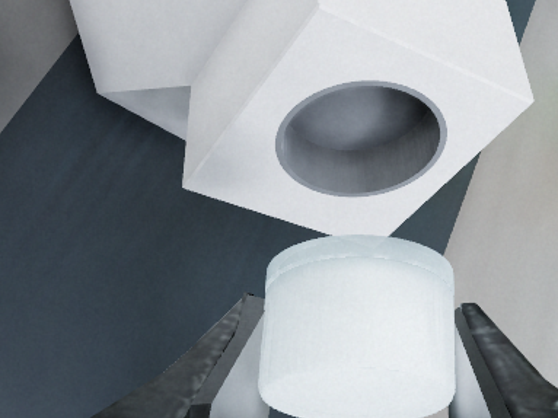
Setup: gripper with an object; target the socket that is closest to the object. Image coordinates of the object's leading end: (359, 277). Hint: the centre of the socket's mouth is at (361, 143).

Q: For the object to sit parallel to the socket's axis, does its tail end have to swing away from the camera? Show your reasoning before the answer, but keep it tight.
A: If it were straight, the object would be seen about 57° from end-on
It's seen about 66° from end-on
Its tail end leans 66 - 57 = 9° away from the camera, so its leading end points towards the camera
Final answer: no

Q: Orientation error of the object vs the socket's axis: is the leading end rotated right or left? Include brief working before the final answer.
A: Leading end at (359, 277)
20 mm back along its center line: (357, 394)
If it were straight, that would be at (368, 387)
The difference has a component of 12.0 px left
At about 6.4 px/mm, that's 12.0 / 6.4 = 1.9 mm
Its tail end leans asin(1.9 / 20) = 5° that way, so its leading end points right
Final answer: right

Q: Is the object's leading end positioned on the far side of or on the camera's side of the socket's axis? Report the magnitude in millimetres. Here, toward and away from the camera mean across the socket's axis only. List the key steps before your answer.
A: Leading end at (359, 277), socket at (361, 143)
Gap along the axis ≈ 36.6 mm
Pushed straight in, it lands at (347, 121)
Its miss has a component of 22.9 px towards the camera
Scale that way ≈ 3.34 px/mm
Offset = 22.9 / 3.34 = 6.9 mm
Final answer: 6.9 mm to the camera's side

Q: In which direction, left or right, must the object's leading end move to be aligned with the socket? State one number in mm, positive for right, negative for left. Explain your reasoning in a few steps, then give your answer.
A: Leading end at (359, 277), socket at (361, 143)
Gap along the axis ≈ 36.6 mm
Pushed straight in, it lands at (347, 121)
Its miss has a component of 12.1 px left
Scale that way ≈ 4.95 px/mm
Offset = 12.1 / 4.95 = 2.4 mm
Final answer: 2.4

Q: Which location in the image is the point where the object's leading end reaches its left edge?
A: (265, 277)

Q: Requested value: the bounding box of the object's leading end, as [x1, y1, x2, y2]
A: [266, 234, 453, 313]

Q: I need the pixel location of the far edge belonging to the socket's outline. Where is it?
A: (365, 193)

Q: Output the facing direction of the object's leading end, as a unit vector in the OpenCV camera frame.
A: [0.03, -0.85, 0.53]

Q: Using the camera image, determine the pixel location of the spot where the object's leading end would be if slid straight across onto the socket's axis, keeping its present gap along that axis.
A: (375, 297)
